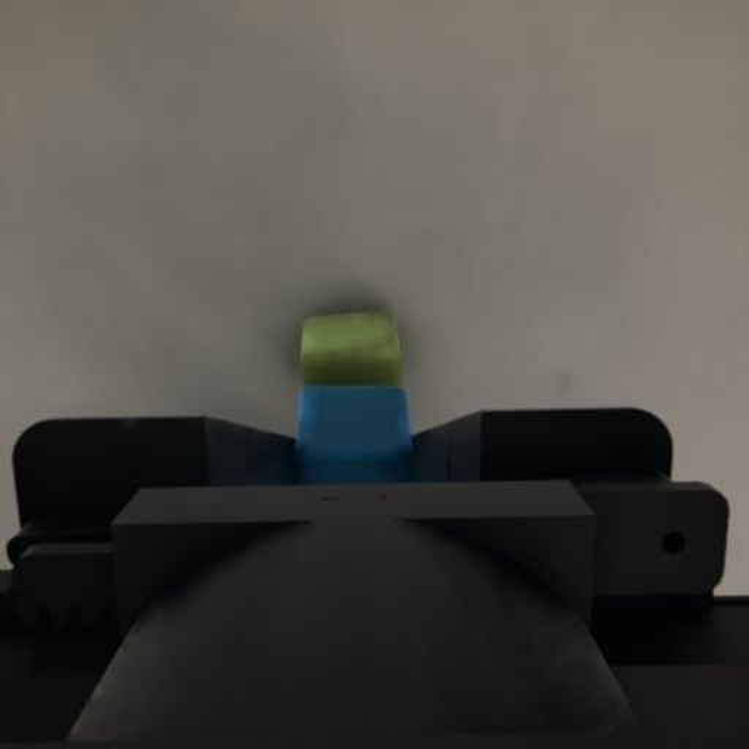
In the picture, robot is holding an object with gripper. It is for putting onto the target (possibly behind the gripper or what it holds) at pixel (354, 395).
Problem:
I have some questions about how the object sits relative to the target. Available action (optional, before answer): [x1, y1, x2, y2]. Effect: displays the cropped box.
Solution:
[250, 280, 470, 500]
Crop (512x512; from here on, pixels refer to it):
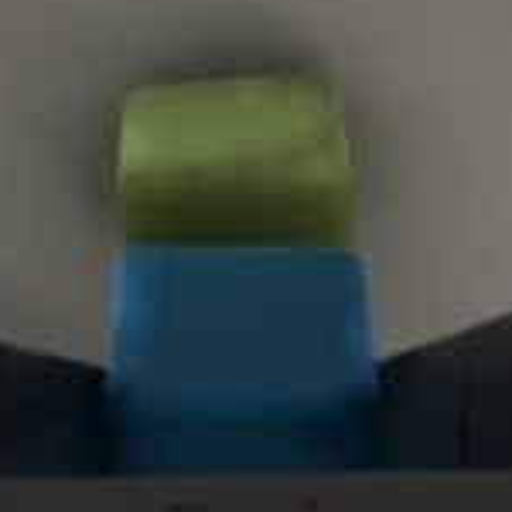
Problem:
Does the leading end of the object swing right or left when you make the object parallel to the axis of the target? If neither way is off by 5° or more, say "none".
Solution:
none
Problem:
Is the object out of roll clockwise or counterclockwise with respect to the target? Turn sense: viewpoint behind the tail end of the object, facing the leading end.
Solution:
clockwise
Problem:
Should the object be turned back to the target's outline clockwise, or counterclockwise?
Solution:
counterclockwise
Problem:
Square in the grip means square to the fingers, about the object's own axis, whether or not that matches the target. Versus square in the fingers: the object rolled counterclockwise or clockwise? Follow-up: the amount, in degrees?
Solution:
clockwise, 2°
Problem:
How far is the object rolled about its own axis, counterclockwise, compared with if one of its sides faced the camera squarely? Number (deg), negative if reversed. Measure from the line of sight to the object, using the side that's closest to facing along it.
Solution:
-1
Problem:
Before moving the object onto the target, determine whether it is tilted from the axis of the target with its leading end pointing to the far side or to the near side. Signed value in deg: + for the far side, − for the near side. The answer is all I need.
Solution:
-5
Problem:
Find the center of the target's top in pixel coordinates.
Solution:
(242, 268)
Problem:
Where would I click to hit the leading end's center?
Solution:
(240, 333)
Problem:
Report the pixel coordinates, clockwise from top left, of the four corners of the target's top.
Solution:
(119, 184), (345, 164), (358, 348), (145, 366)
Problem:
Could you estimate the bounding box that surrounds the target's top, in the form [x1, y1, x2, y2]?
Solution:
[119, 164, 358, 366]
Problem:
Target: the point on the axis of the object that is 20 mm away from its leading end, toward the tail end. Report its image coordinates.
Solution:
(242, 454)
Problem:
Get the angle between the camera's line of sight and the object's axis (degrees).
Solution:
38°
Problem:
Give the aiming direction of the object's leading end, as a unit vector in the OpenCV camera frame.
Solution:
[-0.03, -0.56, 0.83]
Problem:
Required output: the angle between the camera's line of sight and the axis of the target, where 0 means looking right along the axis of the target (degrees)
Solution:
31°
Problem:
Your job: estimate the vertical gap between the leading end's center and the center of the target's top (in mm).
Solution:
11.0 mm
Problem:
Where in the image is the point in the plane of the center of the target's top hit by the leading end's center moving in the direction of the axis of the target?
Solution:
(238, 281)
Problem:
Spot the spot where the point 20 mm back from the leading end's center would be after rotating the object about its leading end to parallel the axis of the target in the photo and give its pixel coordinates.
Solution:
(245, 441)
